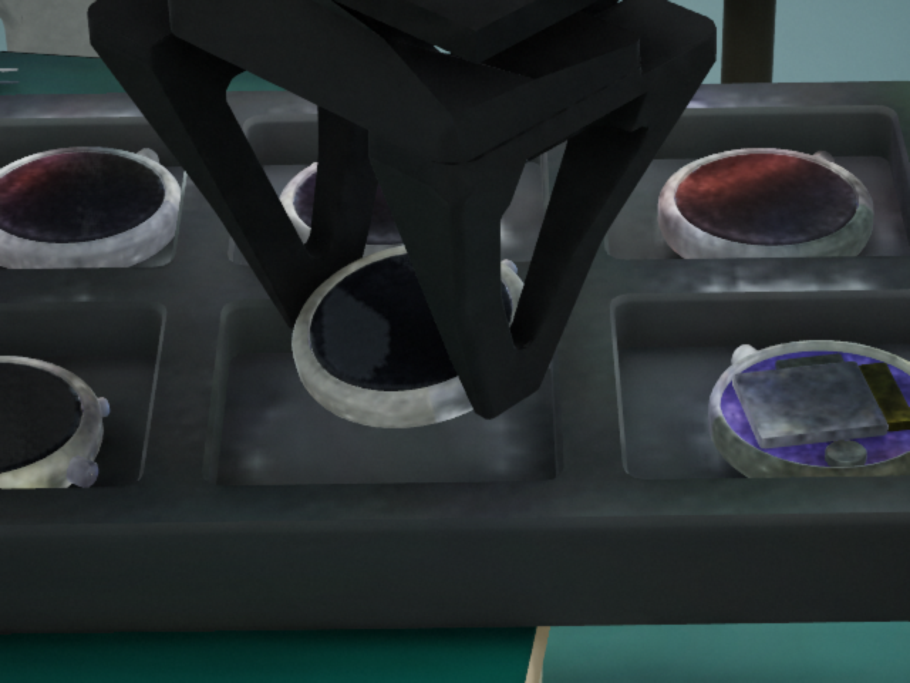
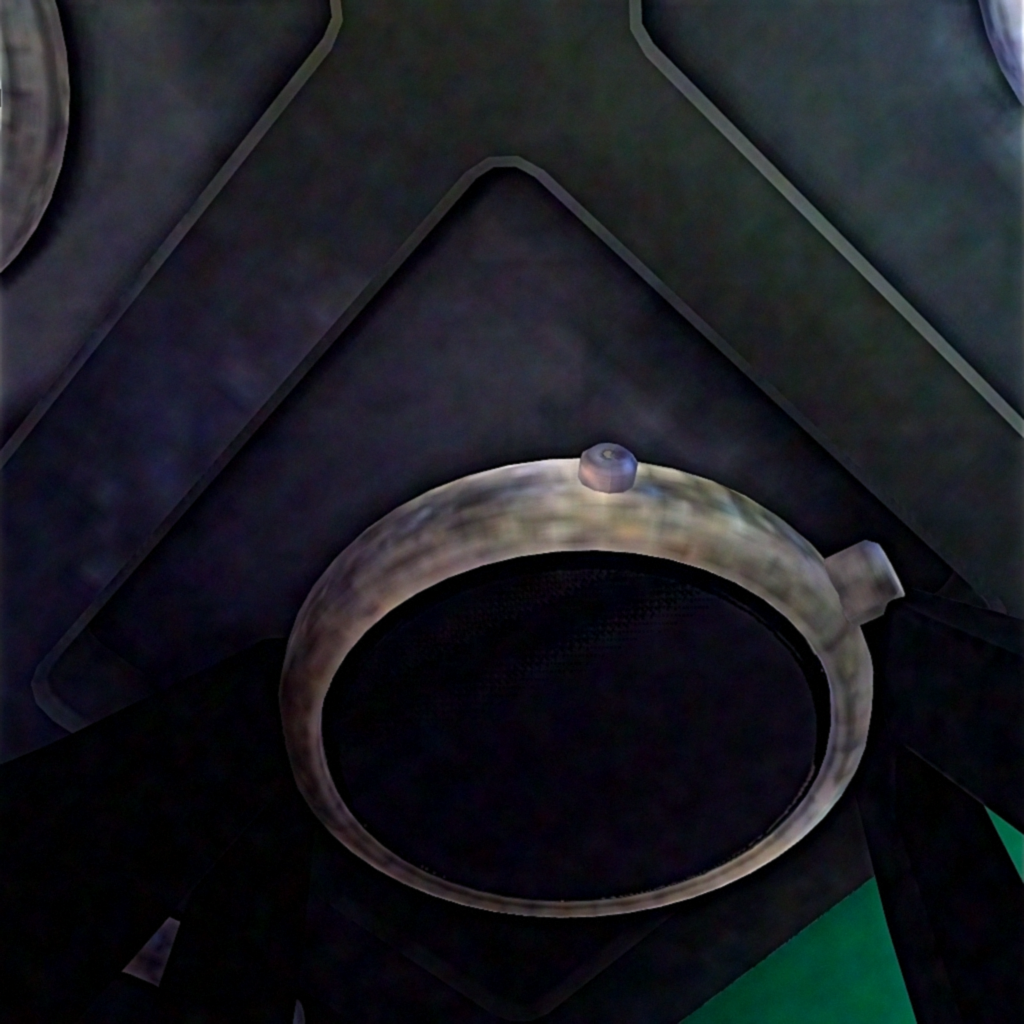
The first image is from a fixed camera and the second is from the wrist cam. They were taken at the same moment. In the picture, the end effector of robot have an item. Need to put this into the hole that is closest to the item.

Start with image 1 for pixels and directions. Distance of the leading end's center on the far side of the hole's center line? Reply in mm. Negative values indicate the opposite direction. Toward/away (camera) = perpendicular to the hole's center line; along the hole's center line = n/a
-1

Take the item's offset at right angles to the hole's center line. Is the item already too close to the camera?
Yes

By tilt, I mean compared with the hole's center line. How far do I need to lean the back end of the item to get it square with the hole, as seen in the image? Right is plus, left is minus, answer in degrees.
8.5°

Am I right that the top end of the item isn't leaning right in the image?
Yes

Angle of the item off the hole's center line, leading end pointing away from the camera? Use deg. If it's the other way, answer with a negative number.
+8.7

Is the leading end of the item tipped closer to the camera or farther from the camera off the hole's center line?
farther
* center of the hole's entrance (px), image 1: (385, 386)
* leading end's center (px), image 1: (417, 349)
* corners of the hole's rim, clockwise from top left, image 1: (223, 300), (553, 295), (562, 479), (202, 484)
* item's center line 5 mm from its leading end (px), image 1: (412, 330)
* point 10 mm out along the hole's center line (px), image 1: (383, 342)
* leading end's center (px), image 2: (571, 675)
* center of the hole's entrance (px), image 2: (513, 662)
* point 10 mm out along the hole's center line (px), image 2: (512, 727)
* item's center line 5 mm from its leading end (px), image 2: (574, 721)
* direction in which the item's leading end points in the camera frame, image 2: [-0.01, -0.60, 0.80]
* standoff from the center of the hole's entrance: 9 mm
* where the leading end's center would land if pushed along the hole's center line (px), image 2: (567, 622)
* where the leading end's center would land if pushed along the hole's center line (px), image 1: (418, 387)

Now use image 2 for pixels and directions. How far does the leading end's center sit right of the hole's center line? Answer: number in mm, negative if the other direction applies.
+5

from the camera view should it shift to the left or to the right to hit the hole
to the left

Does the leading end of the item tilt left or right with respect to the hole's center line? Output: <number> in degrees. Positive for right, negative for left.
-0.6
